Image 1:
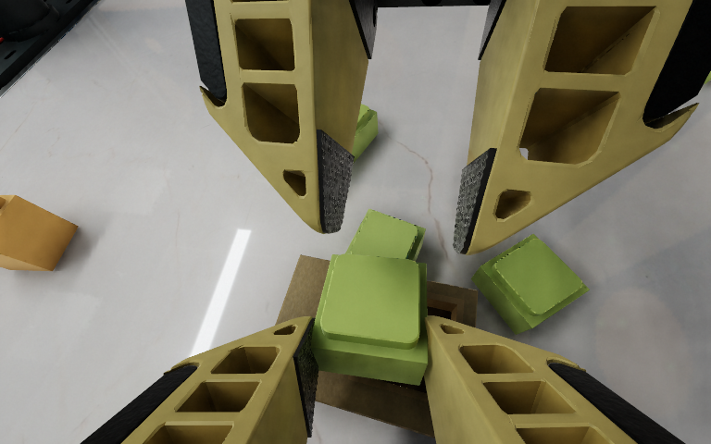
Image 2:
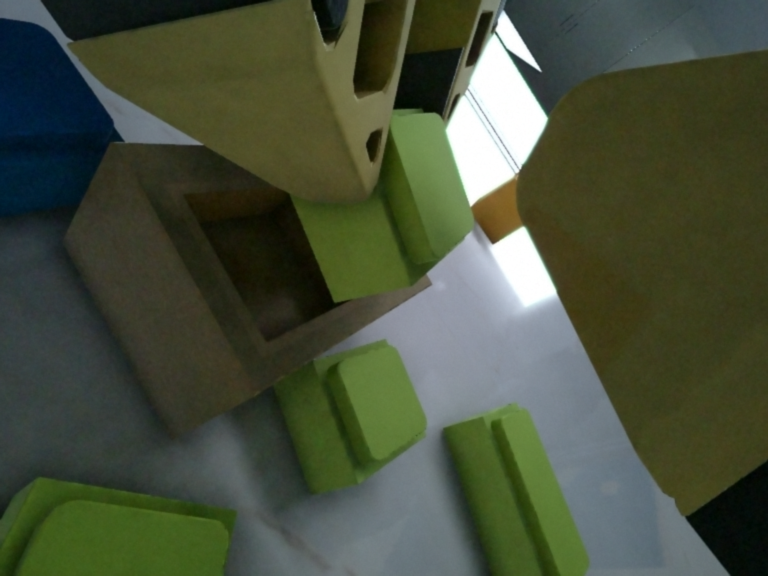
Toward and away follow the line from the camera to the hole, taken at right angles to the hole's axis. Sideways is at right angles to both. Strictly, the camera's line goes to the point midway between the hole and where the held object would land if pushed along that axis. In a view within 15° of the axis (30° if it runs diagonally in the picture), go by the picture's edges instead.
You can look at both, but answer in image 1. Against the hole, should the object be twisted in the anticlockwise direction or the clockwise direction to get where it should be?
clockwise
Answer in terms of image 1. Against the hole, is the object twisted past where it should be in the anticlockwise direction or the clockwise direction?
anticlockwise
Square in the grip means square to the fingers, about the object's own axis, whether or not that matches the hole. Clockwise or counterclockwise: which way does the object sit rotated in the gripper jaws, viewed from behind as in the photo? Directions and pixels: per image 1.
Clockwise
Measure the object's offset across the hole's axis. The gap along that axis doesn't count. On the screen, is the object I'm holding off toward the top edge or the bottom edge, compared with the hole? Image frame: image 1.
top
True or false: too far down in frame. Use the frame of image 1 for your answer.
False
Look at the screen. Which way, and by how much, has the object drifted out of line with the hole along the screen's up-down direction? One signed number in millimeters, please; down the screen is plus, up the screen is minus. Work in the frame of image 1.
-2 mm
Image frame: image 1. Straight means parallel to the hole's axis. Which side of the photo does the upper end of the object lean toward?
The right.
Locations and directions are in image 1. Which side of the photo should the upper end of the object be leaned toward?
The left.
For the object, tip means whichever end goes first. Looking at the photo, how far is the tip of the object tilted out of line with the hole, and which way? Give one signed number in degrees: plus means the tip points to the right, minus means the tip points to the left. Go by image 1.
-4°
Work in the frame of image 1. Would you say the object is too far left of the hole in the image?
Yes
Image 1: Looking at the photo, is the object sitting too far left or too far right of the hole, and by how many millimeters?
Too far left, 12 mm
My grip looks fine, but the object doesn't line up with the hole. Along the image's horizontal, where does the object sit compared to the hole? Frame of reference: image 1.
To the left of it.
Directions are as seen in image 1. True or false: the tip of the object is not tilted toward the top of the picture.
True
